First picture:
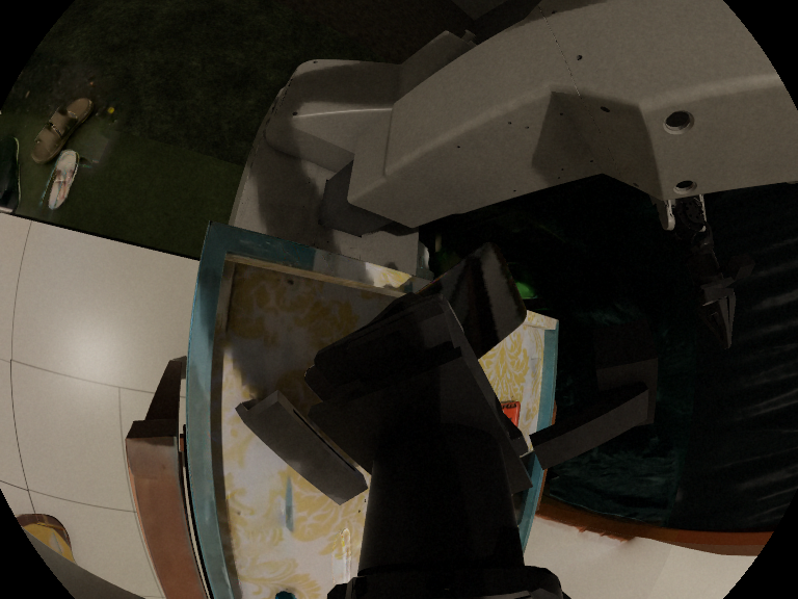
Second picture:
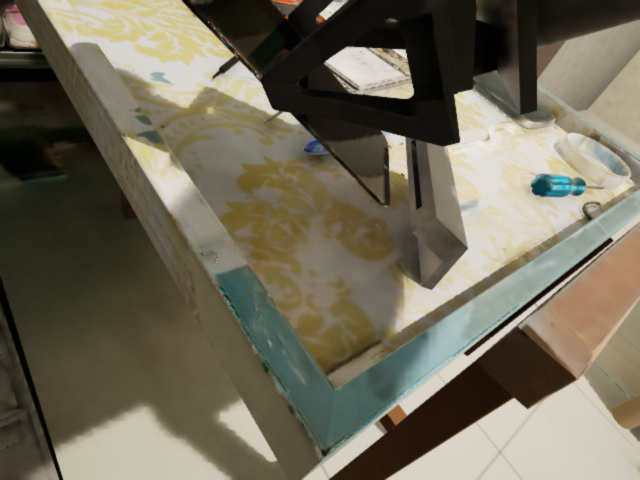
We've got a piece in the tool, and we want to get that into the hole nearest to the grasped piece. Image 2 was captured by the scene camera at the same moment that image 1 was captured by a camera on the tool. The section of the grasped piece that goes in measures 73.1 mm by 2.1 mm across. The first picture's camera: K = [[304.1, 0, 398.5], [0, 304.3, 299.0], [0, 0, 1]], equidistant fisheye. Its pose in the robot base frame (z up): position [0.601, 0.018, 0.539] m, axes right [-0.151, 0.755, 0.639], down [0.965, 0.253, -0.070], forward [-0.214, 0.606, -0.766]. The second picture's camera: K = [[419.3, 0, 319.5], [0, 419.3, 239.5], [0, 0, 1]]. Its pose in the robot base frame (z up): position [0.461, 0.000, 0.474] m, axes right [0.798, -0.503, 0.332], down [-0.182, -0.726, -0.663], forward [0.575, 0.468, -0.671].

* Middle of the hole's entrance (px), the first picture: [326, 444]
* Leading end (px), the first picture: [331, 411]
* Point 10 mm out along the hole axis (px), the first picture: [337, 436]
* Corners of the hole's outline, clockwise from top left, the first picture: [293, 408], [355, 469], [356, 472], [293, 411]
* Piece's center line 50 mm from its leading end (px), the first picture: [389, 372]
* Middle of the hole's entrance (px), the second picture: [415, 170]
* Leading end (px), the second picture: [388, 173]
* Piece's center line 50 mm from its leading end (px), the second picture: [332, 111]
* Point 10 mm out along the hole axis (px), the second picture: [405, 160]
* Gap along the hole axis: 18.0 mm
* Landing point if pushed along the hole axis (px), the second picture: [407, 192]
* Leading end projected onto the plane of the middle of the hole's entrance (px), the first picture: [311, 424]
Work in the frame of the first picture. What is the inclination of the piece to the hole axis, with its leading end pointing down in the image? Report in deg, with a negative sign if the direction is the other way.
-1
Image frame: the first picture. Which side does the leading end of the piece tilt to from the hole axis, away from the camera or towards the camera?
Away
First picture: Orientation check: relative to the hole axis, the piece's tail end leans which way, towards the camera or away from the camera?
Towards
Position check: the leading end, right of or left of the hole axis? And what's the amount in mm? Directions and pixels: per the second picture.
Left, 12.3 mm
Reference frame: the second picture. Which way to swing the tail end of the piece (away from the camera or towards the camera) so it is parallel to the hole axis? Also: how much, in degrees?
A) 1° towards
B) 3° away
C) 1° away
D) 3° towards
B
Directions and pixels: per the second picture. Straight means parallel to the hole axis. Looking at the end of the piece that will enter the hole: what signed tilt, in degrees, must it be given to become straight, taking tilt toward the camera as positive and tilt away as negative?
3°
